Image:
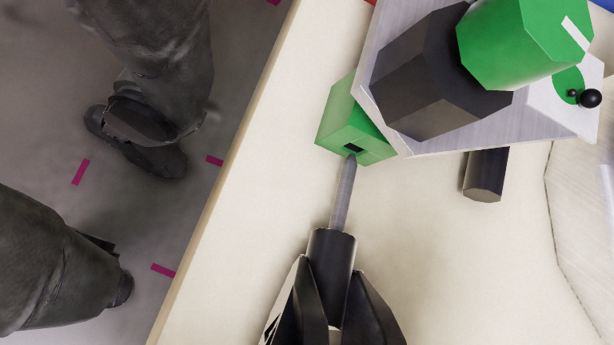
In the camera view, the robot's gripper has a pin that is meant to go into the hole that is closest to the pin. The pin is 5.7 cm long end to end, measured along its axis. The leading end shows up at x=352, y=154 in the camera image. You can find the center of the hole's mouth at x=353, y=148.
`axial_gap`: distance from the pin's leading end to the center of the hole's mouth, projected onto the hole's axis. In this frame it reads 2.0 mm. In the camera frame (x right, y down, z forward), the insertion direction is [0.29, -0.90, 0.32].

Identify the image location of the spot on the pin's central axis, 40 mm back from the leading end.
x=327, y=268

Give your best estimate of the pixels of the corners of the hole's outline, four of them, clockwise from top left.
x=341, y=147, x=350, y=143, x=366, y=150, x=357, y=154

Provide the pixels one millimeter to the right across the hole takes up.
2.9

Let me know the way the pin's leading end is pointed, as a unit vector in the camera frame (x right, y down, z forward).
[0.23, -0.90, 0.37]

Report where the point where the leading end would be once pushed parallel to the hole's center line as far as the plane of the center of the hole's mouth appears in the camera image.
x=354, y=148

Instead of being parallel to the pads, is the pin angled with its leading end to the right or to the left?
right

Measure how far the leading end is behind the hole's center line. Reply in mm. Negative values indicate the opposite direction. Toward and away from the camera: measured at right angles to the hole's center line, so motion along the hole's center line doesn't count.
-0.1

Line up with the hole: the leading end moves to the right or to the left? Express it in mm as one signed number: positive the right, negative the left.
-0.1

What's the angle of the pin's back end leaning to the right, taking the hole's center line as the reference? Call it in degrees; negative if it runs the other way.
4

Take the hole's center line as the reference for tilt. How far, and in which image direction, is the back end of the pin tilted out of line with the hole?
4° to the right
